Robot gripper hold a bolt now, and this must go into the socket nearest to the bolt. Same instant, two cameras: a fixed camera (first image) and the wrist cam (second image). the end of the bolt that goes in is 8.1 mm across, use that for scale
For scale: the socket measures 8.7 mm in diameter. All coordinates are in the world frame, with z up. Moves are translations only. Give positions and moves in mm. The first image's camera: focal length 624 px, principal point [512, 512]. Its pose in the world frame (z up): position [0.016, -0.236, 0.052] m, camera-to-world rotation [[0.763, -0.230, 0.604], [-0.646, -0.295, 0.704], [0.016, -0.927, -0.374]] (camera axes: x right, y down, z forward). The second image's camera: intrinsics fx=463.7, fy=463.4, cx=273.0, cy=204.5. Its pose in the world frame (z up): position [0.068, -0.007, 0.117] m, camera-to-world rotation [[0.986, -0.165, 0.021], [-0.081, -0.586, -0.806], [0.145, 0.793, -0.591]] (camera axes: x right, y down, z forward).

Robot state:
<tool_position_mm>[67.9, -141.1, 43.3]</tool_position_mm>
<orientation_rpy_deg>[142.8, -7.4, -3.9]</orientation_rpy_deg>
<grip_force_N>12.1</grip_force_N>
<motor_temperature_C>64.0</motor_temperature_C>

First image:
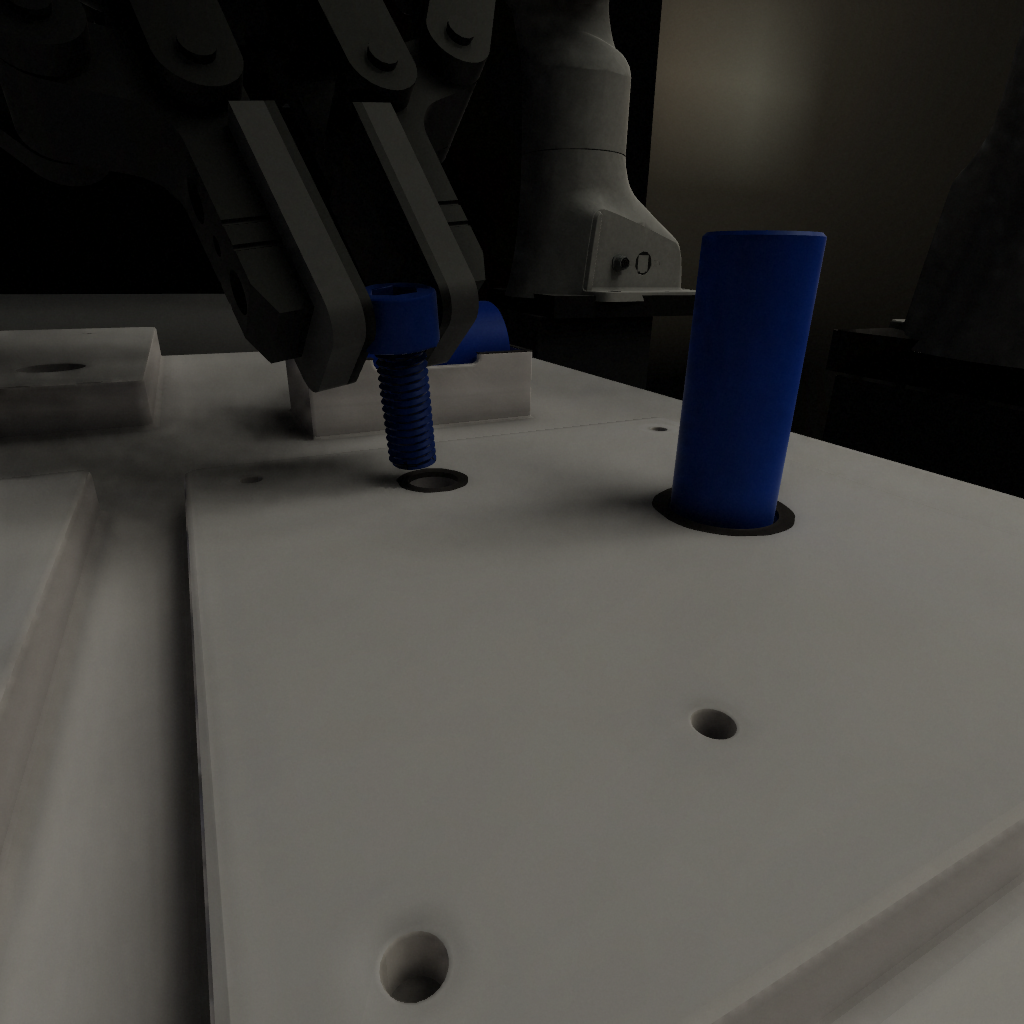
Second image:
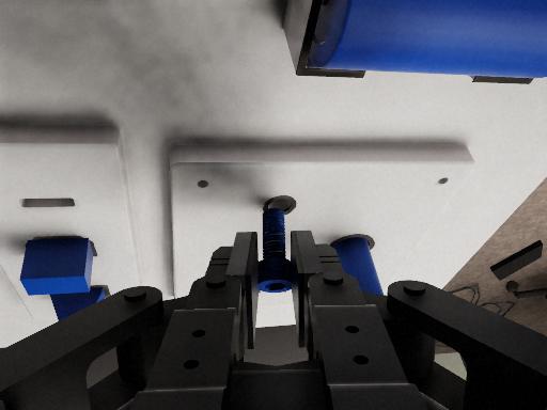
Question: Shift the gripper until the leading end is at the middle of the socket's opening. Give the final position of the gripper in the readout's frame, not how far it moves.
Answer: [70.7, -142.9, 39.5]
